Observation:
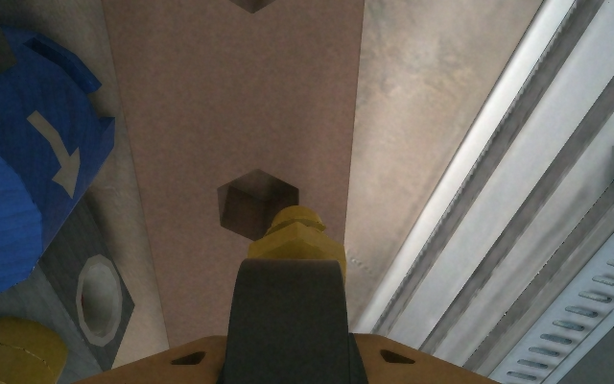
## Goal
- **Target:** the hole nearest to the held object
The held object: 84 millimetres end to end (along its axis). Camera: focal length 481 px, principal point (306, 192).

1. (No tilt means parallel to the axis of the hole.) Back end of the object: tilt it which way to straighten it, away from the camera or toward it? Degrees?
Away from the camera, 6°
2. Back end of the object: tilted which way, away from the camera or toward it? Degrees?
Toward the camera, 6°
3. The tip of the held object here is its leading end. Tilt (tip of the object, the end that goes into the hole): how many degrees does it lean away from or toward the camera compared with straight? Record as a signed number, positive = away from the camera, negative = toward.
6°
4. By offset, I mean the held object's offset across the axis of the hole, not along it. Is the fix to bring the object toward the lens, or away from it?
Away from the lens, 3.0 mm.
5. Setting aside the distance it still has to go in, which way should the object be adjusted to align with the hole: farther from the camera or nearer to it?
Farther
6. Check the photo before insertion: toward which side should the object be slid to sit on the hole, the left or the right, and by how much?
The left, 12.0 mm
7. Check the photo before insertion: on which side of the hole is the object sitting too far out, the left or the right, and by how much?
The right, 12.0 mm
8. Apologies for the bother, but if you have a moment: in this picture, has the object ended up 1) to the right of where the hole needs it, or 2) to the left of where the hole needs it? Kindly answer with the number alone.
1
